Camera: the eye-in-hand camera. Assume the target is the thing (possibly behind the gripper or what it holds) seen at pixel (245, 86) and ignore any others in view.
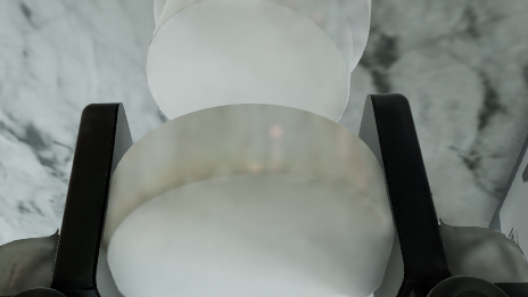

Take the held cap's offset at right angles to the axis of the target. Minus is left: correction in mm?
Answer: -5 mm
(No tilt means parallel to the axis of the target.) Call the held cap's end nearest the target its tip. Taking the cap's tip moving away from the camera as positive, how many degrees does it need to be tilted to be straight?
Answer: -2°
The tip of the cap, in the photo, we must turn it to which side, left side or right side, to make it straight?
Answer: right
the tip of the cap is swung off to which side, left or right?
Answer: left
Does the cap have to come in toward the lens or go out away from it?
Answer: in
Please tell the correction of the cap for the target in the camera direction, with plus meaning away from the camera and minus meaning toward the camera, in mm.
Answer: -1 mm
